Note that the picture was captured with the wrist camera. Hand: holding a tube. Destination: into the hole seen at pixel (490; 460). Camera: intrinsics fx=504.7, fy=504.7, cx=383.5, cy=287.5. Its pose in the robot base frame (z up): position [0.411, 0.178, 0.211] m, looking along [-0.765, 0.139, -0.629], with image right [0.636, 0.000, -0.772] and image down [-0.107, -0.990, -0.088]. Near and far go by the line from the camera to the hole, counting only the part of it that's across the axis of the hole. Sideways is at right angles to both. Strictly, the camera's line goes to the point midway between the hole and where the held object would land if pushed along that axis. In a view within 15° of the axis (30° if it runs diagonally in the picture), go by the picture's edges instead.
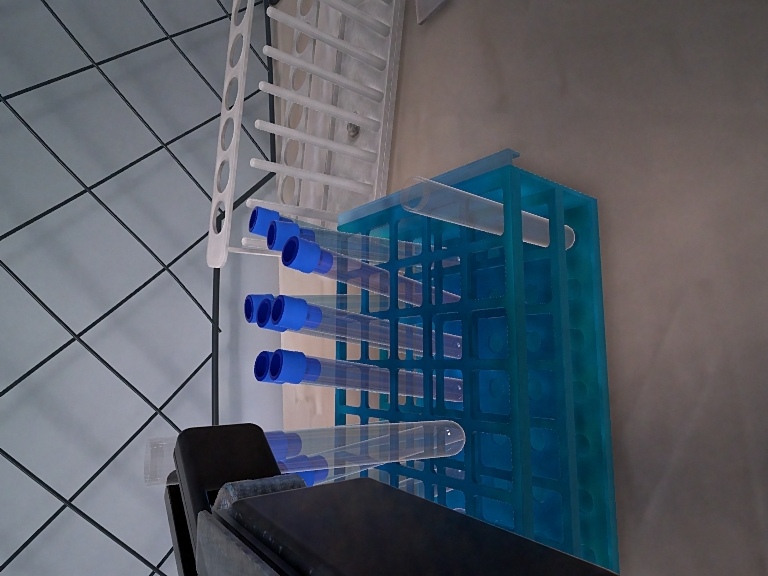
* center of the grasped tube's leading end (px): (461, 436)
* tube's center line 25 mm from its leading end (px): (401, 441)
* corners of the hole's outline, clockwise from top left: (470, 430), (510, 436), (512, 493), (471, 483)
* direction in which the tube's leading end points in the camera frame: [0.85, 0.09, 0.51]

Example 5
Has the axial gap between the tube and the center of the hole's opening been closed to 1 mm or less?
no
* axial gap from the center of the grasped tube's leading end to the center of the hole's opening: 12.9 mm
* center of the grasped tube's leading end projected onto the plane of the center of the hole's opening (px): (485, 433)

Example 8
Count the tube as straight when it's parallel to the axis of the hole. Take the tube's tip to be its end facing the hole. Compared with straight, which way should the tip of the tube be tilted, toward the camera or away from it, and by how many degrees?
Away from the camera, 8°

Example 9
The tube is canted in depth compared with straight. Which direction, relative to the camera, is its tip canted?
Toward the camera

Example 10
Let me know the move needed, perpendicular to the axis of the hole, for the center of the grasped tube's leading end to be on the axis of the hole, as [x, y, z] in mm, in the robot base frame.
[2.2, -9.2, 0.0]

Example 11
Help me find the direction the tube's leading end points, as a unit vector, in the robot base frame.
[0.14, -0.02, -0.99]

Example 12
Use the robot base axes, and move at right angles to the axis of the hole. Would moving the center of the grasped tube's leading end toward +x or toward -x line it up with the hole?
+x
